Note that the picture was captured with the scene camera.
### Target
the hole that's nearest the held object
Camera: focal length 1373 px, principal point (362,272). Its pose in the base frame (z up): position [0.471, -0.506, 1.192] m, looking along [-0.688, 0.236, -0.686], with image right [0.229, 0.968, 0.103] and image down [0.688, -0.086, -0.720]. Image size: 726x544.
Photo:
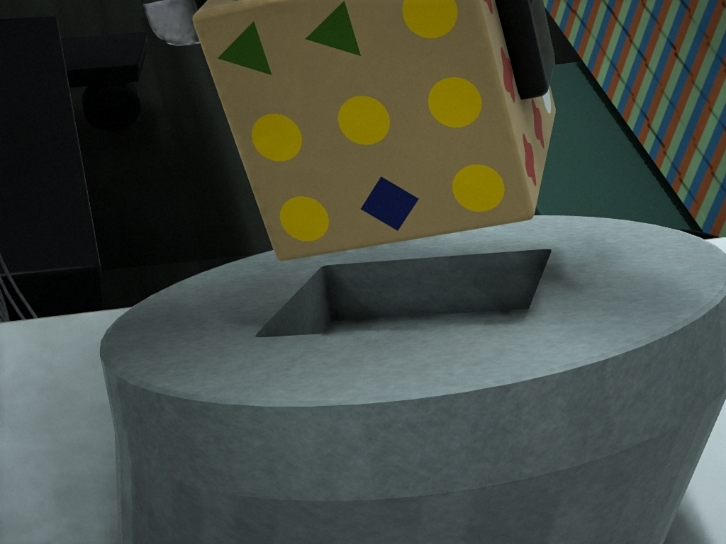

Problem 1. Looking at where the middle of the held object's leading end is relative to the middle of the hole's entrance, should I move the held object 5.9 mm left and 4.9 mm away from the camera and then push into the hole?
Not yet. Swing the held object's tail end 9° right and 12° away from the camera, pivoting on its leading end. Then make that move, and push it straight in.
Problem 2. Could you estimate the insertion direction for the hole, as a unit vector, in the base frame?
[0.52, 0.10, -0.85]
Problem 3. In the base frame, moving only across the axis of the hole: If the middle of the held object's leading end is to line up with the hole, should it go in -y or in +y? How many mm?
-y, 4.4 mm
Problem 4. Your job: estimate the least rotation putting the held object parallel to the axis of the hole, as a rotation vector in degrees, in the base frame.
[-9, -9, -7]
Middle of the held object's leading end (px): (424,185)
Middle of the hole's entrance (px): (412,290)
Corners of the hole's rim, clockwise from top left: (322,265), (552,248), (523,321), (252,337)
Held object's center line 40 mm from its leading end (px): (376,21)
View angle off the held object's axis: 67°
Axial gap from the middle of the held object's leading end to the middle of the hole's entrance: 25.8 mm
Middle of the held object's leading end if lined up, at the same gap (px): (398,184)
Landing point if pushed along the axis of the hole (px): (437,292)
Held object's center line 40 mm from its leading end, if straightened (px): (401,9)
